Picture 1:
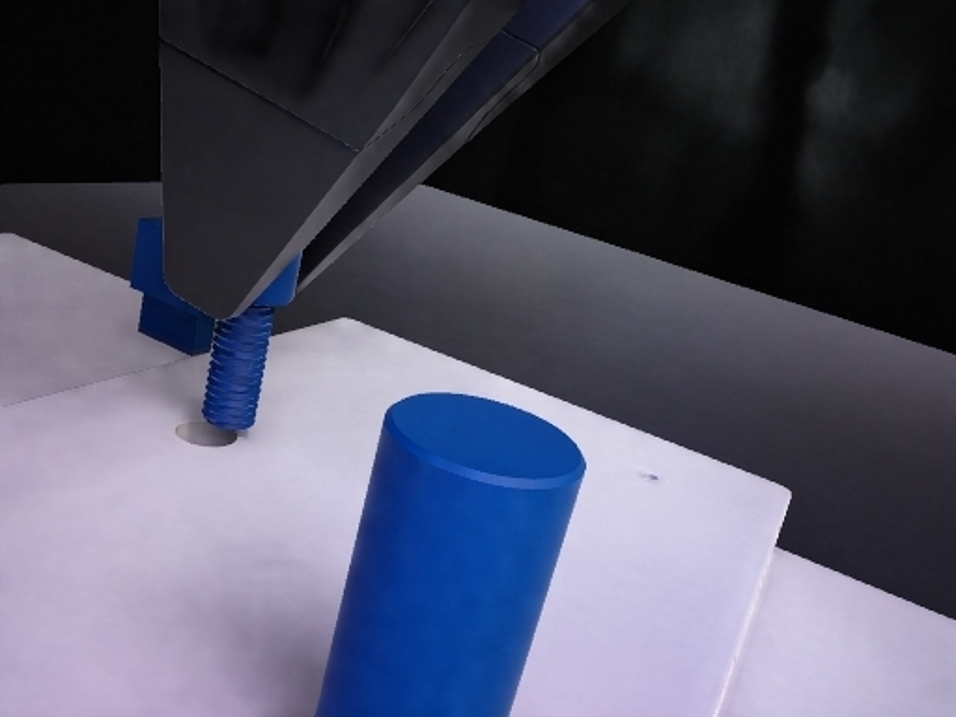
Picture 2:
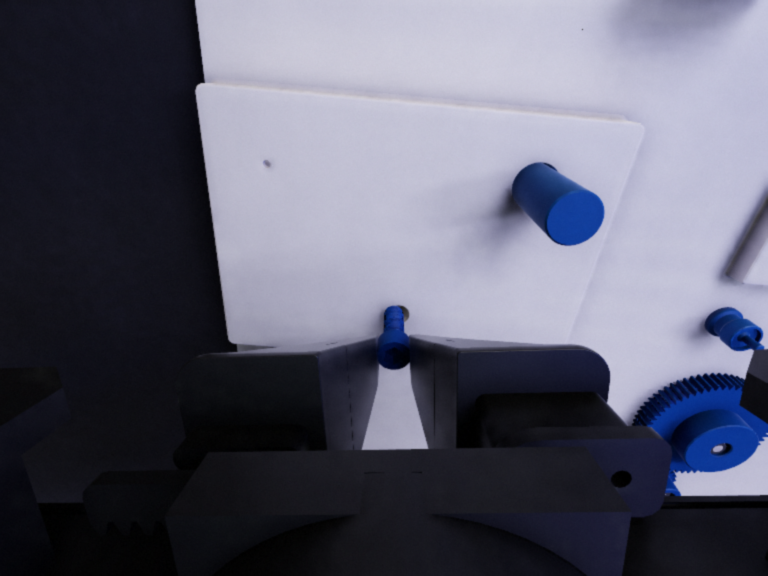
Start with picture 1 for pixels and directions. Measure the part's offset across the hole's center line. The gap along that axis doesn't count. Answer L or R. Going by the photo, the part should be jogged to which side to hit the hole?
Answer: L

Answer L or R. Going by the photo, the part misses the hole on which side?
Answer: R

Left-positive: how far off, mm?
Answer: -3 mm
